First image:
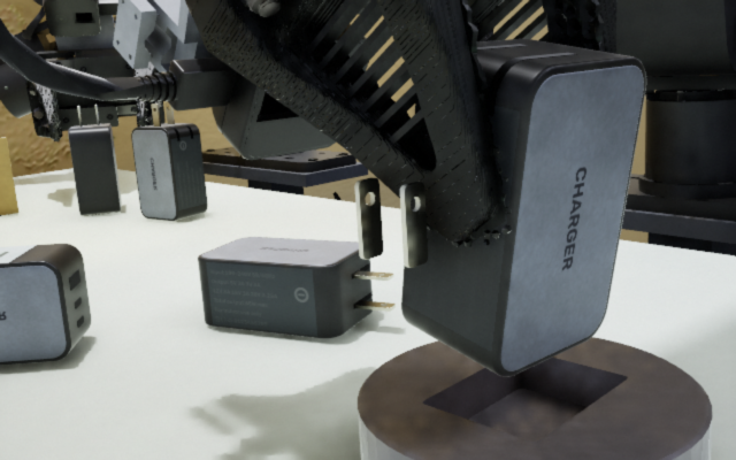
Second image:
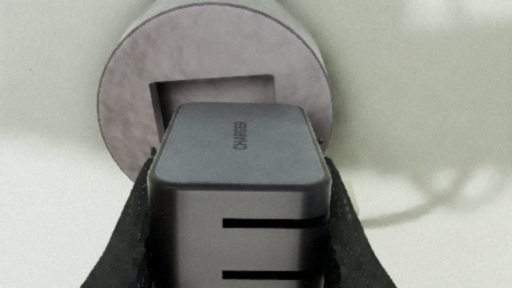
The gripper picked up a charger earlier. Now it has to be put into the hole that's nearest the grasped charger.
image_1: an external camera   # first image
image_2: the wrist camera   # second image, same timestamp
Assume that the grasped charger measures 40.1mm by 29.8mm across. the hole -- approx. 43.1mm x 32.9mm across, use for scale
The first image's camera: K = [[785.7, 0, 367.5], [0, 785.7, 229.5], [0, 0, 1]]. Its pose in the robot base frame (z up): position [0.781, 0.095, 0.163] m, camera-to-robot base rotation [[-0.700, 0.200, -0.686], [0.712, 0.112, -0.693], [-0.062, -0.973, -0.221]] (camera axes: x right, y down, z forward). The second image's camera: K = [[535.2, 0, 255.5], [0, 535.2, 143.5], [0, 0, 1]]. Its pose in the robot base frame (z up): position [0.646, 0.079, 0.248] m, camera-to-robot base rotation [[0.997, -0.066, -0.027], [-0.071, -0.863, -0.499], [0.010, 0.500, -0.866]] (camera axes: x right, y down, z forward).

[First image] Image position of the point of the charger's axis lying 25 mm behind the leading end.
(514, 235)
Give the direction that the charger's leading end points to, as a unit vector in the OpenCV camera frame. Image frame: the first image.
[-0.05, 0.93, 0.36]
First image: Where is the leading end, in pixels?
(501, 333)
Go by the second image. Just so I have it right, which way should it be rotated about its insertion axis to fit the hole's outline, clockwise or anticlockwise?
Anticlockwise
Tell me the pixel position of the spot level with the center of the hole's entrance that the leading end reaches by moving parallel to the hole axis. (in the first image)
(503, 401)
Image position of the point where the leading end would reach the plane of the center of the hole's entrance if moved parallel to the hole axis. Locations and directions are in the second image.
(240, 120)
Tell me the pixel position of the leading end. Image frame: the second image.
(240, 145)
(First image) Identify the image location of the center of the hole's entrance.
(526, 389)
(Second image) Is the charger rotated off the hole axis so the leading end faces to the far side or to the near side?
far side
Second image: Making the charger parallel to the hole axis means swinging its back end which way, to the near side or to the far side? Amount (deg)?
10.4° to the far side
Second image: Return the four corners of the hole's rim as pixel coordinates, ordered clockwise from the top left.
(148, 82), (273, 73), (278, 155), (163, 163)
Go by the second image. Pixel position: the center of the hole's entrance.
(216, 120)
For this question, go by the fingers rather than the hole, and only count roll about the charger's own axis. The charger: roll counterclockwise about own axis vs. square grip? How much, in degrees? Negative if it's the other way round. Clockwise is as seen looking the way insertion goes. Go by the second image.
-1.1
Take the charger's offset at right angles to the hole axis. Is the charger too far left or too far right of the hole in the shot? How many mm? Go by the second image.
Right, 8.9 mm
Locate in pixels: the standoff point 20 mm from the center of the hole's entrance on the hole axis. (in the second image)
(212, 149)
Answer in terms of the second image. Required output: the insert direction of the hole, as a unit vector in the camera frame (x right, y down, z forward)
[-0.01, -0.50, 0.87]
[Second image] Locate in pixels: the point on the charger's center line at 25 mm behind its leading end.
(239, 174)
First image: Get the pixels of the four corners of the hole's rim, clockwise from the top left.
(419, 402), (520, 348), (630, 377), (535, 443)
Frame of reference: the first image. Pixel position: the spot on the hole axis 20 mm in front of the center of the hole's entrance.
(525, 313)
